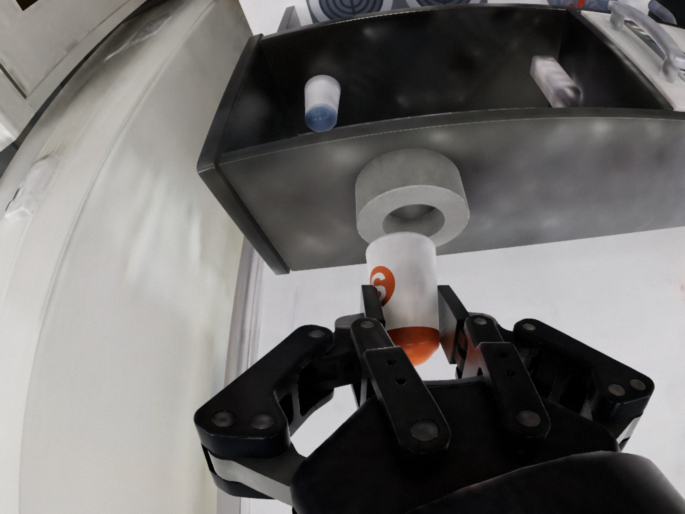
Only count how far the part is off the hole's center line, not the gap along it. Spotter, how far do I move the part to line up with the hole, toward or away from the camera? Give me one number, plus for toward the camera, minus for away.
-13.1 mm
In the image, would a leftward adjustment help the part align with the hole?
No
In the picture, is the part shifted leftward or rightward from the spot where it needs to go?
It's shifted leftward.
